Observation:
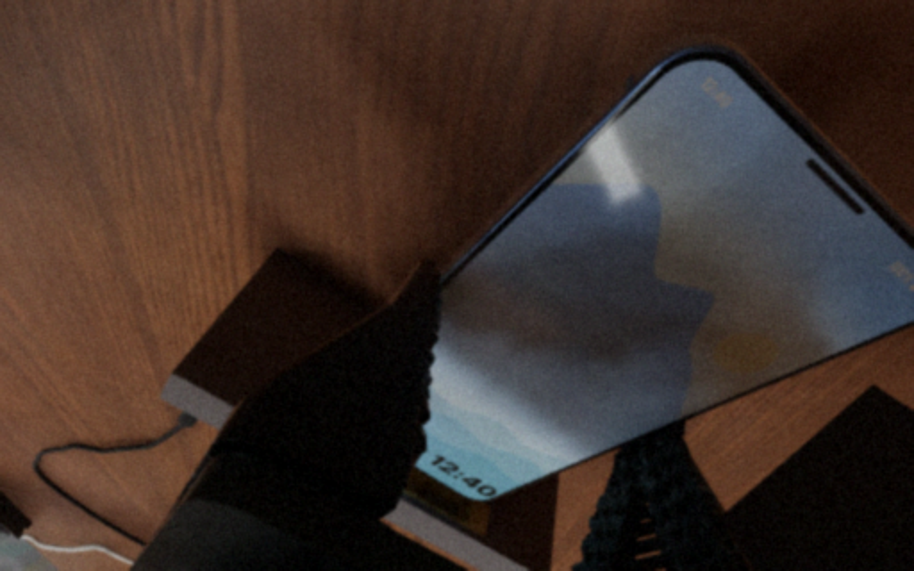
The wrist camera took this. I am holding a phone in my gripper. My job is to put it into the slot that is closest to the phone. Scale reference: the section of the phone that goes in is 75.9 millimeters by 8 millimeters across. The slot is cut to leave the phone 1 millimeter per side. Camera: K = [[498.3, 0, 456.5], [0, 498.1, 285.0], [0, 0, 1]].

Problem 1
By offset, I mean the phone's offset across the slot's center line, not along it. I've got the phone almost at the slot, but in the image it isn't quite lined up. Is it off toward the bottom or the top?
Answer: top
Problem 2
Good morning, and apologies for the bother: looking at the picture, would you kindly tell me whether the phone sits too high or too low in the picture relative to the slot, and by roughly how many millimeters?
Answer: Too high, by 2.5 mm
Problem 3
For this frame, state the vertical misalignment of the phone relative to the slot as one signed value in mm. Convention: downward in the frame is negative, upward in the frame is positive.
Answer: +2.5 mm
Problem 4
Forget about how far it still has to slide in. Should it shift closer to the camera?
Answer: Yes
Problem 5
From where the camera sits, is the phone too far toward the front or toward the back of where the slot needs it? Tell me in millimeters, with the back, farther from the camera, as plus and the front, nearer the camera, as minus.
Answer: +3.3 mm
